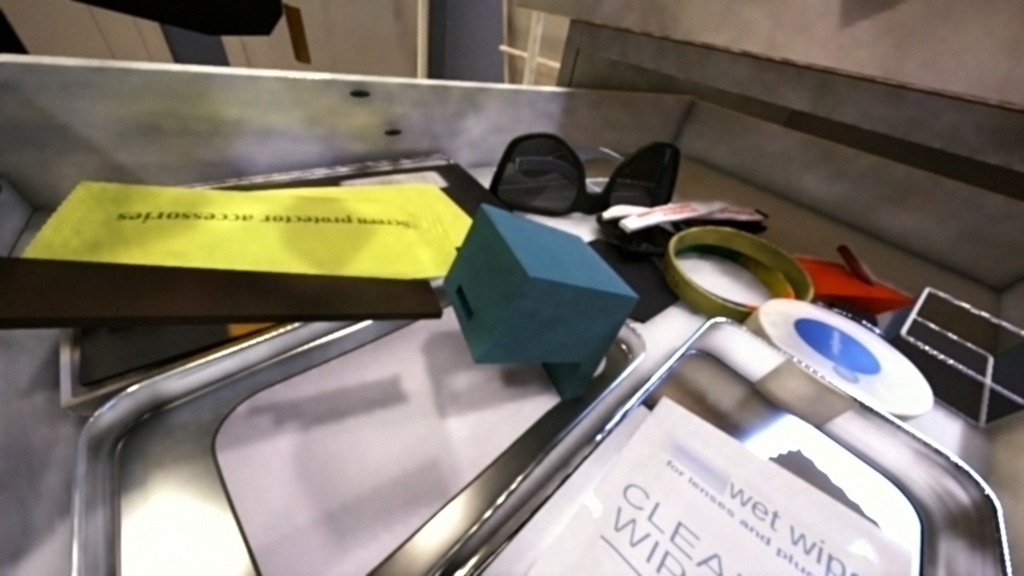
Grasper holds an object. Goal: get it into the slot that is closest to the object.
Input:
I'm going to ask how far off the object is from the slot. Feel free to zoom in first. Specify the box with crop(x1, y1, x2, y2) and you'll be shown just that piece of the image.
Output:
crop(230, 140, 600, 510)
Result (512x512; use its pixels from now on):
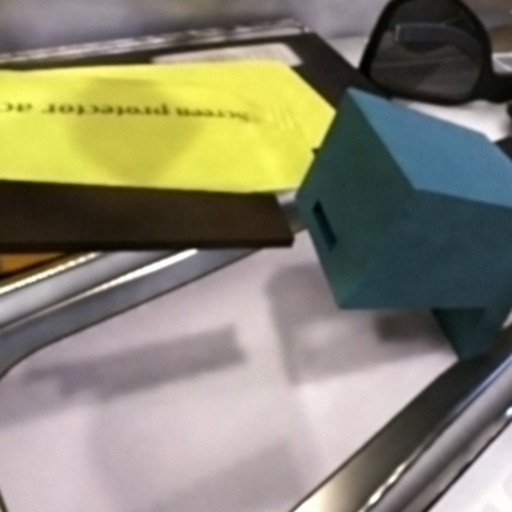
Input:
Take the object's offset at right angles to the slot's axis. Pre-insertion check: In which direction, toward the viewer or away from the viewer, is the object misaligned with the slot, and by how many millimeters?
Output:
Toward the viewer, 3.8 mm
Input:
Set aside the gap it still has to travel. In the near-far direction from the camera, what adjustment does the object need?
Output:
Move it farther from the camera.
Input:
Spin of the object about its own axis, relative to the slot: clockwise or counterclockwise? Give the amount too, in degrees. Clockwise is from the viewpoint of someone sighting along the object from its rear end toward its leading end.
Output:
clockwise, 2°
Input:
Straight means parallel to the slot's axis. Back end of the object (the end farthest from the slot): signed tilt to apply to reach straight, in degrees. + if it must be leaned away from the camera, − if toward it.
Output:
-2°
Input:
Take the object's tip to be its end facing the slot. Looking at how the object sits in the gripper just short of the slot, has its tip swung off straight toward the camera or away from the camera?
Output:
Its tip has swung 2° toward the camera.
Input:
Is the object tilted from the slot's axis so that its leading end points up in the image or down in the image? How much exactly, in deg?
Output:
up, 6°
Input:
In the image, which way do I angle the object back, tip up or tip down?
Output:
Tip down
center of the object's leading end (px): [284, 220]
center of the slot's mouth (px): [323, 225]
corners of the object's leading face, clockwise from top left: [278, 194], [295, 238], [291, 248], [275, 203]
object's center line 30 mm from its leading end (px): [55, 217]
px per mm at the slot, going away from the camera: 2.7
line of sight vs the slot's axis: 61°
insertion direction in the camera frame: [0.79, 0.13, 0.60]
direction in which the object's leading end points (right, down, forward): [0.81, 0.03, 0.58]
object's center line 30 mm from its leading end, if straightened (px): [57, 194]
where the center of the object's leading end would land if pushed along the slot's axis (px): [334, 225]
